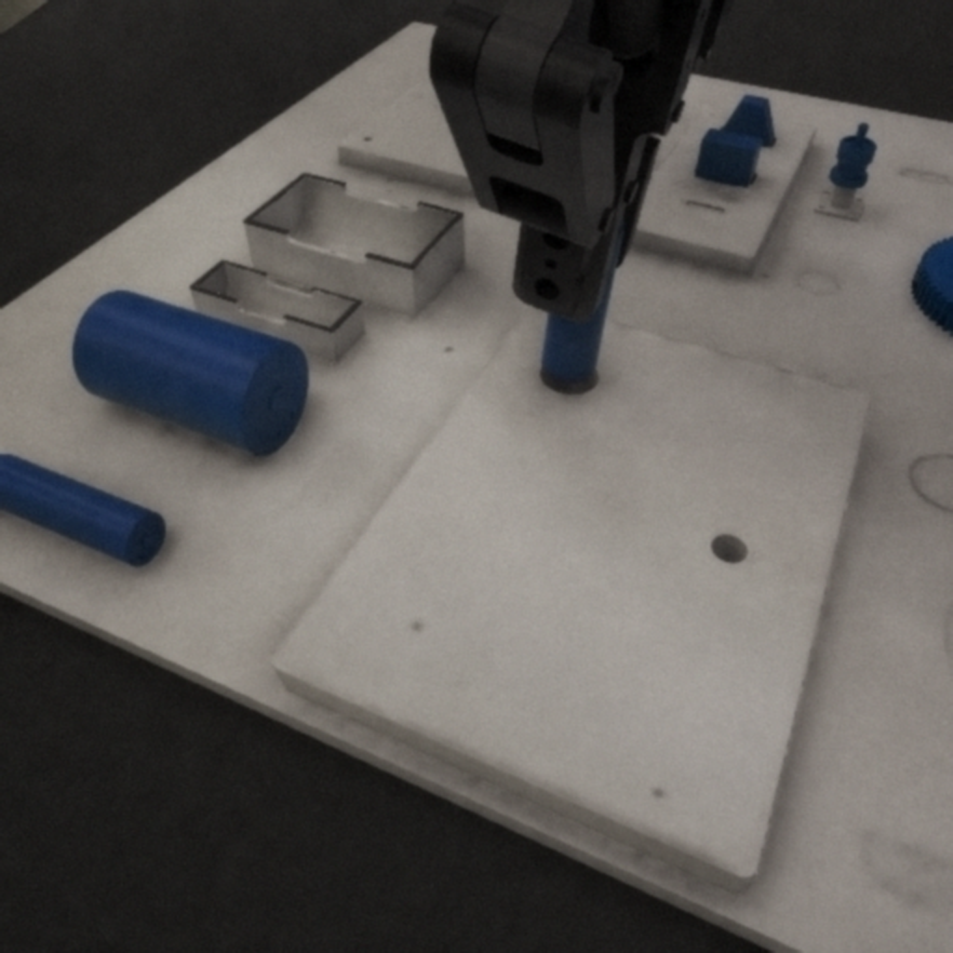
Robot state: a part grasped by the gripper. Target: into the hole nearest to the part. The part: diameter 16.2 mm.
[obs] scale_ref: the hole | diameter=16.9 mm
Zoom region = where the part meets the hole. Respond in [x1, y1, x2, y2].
[440, 250, 630, 440]
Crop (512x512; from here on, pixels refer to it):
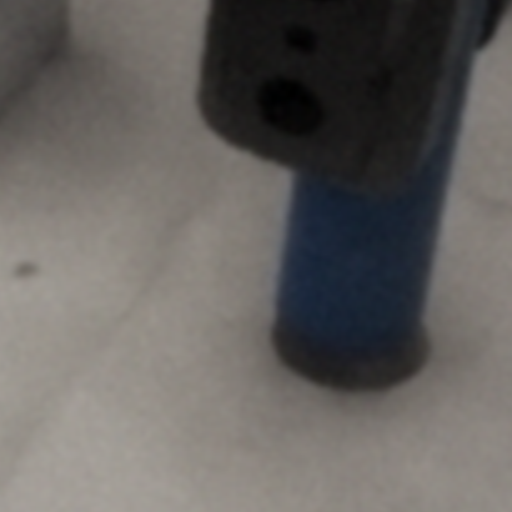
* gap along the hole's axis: 3.9 mm
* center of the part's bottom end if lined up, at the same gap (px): (354, 310)
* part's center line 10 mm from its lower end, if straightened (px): (356, 232)
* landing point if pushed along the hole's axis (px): (345, 336)
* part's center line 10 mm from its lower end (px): (359, 243)
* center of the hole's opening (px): (351, 338)
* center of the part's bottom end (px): (348, 308)
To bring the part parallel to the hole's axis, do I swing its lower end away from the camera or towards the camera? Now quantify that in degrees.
9° towards
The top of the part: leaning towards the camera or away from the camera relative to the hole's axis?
towards
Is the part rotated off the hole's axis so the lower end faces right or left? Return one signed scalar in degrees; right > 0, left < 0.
-3
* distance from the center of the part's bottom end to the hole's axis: 0.7 mm
